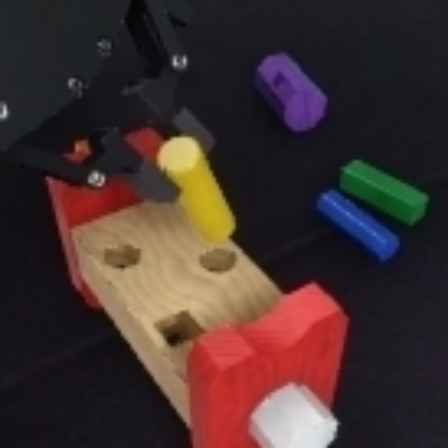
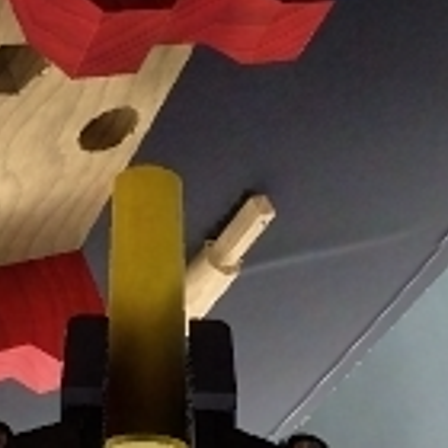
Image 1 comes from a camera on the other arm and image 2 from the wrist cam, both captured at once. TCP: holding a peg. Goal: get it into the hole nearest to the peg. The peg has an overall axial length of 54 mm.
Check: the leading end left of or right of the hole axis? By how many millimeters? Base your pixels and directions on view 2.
2.8 mm right
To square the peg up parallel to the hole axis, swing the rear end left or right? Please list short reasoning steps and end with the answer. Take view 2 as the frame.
Leading end at [147, 179]
50 mm back along its center line: [145, 428]
If it were straight, that would be at [258, 404]
The difference has a component of 112.4 px left
At about 5.42 px/mm, that's 112.4 / 5.42 = 20.7 mm
Its rear end leans asin(20.7 / 50) = 24° that way, so its leading end points right
=> Right
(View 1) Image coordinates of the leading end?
[217, 226]
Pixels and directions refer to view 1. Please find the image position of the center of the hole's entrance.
[218, 259]
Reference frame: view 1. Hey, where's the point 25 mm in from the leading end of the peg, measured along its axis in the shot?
[200, 196]
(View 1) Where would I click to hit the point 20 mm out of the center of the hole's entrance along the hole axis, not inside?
[217, 224]
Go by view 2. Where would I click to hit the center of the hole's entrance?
[109, 129]
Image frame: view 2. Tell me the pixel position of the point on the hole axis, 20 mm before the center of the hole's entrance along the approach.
[144, 201]
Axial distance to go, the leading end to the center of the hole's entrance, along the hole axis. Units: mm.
16.4 mm
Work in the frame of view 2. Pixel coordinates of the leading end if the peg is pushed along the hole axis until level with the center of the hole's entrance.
[118, 121]
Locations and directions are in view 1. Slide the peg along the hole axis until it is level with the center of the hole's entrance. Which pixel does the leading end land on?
[217, 255]
